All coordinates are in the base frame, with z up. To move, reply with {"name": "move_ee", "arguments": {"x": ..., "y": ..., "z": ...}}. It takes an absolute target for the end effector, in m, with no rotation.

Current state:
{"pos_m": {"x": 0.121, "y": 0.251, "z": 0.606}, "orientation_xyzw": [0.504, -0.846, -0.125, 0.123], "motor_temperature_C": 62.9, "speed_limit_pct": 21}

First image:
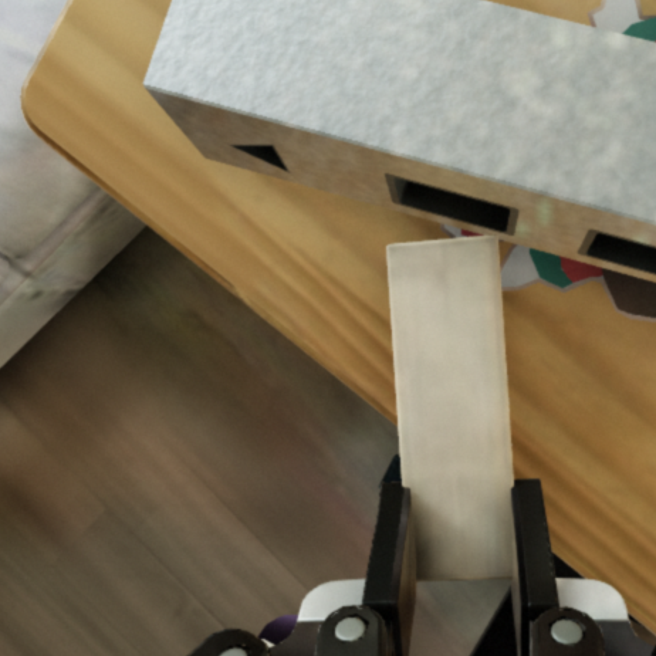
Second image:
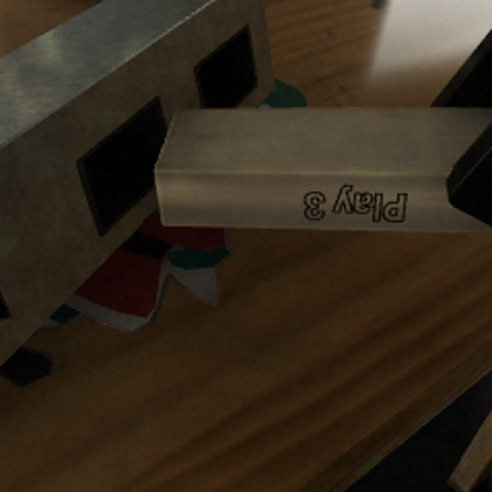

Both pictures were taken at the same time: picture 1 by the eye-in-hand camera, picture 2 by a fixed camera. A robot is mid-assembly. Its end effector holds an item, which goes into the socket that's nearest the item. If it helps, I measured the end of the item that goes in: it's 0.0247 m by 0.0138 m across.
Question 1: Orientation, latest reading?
[0.504, -0.846, -0.125, 0.123]

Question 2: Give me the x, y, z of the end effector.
{"x": 0.121, "y": 0.251, "z": 0.606}

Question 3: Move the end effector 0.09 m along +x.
{"name": "move_ee", "arguments": {"x": 0.211, "y": 0.251, "z": 0.606}}
